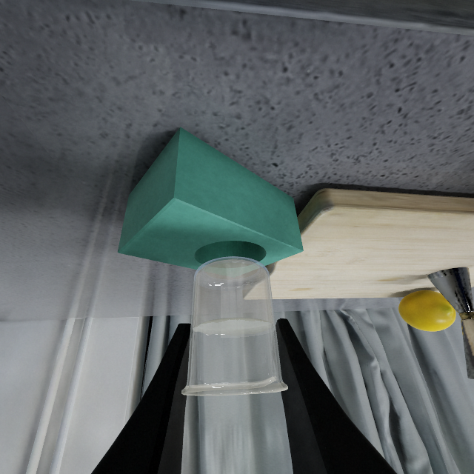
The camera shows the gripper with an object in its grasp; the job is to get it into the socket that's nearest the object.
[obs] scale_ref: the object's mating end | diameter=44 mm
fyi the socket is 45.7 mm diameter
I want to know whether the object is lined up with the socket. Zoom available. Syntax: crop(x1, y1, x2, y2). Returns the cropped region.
crop(90, 180, 340, 430)
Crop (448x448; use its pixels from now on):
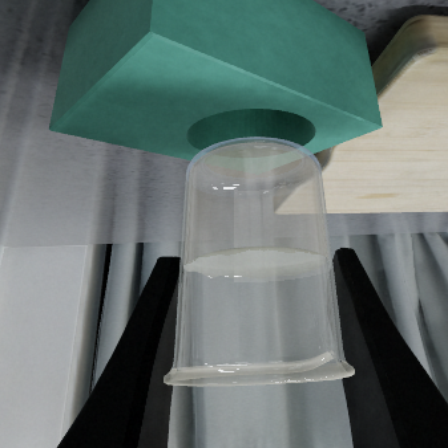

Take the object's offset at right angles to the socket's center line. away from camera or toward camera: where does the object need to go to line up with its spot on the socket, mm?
away from camera, 4.8 mm

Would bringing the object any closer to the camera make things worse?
Yes

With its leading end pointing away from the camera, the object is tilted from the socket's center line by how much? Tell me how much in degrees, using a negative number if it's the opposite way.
5

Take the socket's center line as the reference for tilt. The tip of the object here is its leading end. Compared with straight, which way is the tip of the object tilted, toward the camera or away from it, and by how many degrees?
Away from the camera, 5°
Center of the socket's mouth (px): (251, 136)
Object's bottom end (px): (253, 160)
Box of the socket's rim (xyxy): [186, 108, 315, 157]
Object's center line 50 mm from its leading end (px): (258, 331)
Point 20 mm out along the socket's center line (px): (253, 192)
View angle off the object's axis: 67 degrees
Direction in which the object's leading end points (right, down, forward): [-0.04, -0.85, 0.52]
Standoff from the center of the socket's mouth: 10.6 mm
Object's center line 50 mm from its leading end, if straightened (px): (260, 331)
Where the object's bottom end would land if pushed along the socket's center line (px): (252, 131)
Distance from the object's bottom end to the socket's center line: 4.9 mm
